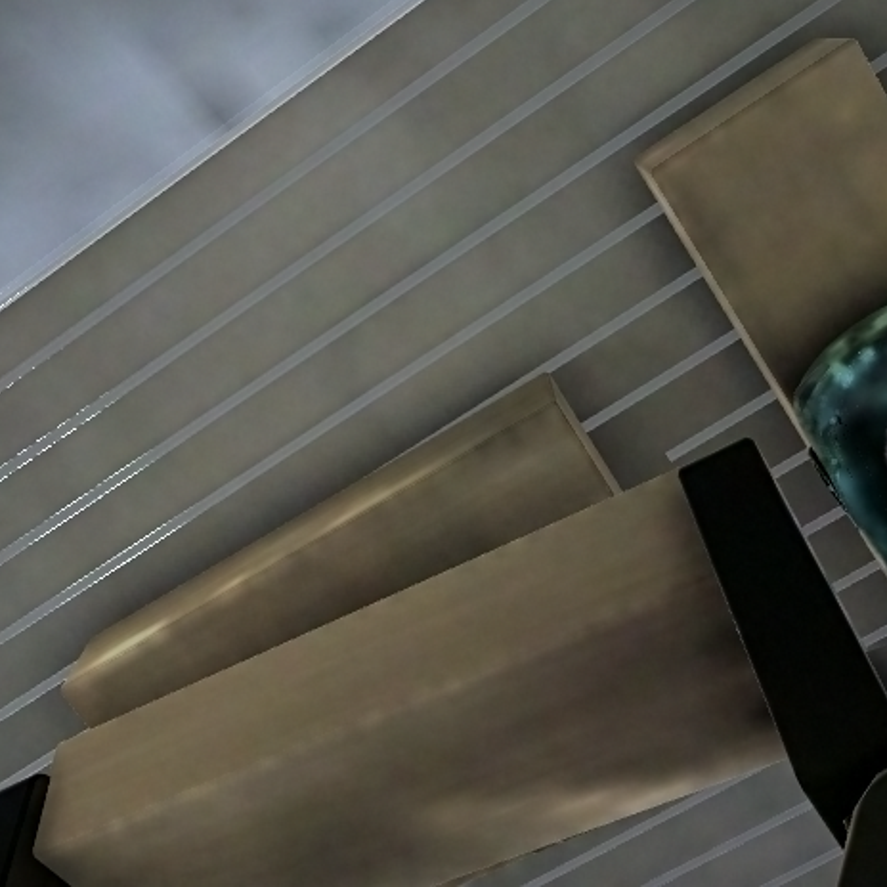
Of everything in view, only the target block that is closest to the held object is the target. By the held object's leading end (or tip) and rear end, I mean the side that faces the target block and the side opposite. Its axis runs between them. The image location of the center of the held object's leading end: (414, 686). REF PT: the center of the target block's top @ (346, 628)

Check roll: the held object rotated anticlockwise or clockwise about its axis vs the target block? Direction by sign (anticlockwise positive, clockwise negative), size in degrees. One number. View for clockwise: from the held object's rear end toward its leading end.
-2
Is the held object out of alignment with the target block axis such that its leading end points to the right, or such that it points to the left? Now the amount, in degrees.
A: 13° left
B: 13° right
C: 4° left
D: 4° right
C
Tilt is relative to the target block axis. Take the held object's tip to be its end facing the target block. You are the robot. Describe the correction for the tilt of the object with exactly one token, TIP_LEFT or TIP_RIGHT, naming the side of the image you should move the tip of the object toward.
TIP_RIGHT
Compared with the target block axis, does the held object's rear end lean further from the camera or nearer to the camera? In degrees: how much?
16° further
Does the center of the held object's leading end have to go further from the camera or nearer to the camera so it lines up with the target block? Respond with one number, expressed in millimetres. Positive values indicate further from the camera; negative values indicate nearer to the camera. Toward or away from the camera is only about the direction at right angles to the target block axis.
7.4
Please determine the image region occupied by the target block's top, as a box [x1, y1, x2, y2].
[52, 397, 657, 829]
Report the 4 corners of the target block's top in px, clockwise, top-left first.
(52, 686), (554, 397), (657, 567), (166, 829)
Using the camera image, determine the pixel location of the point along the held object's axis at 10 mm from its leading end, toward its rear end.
(415, 763)
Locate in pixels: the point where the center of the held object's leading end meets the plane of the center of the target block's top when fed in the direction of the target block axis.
(419, 583)
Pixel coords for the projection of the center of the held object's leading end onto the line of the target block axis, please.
(327, 738)
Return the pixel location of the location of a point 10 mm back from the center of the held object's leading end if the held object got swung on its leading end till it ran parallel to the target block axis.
(411, 740)
